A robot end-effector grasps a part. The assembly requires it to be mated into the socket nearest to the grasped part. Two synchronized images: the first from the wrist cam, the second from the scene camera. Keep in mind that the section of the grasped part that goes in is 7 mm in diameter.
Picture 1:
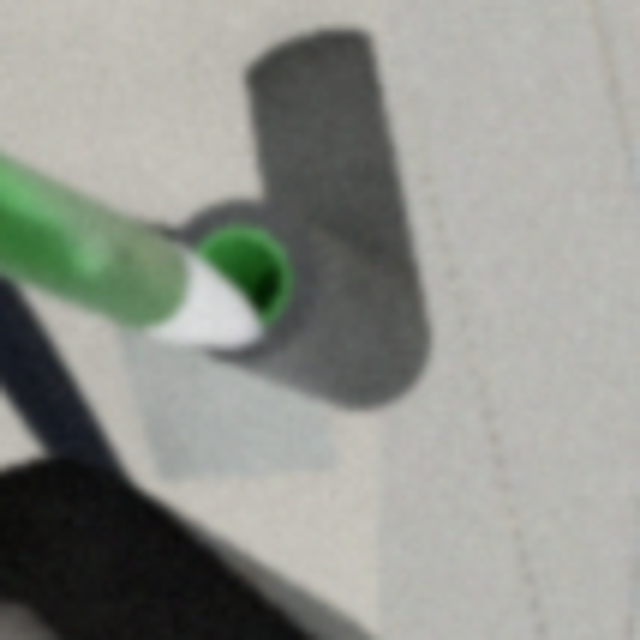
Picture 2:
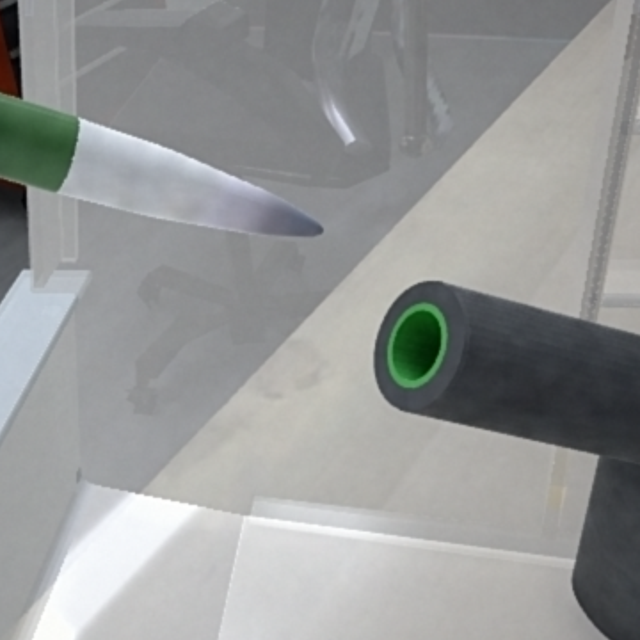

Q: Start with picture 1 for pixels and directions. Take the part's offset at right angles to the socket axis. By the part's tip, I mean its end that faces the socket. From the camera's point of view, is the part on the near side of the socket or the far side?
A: The near side.

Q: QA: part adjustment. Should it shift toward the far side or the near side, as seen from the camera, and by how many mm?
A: Far side, 9.6 mm

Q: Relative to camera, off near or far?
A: Near

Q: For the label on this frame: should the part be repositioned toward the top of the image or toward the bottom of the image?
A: Top

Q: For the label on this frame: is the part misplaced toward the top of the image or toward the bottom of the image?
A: Bottom

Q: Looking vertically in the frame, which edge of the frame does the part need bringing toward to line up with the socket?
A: The top edge
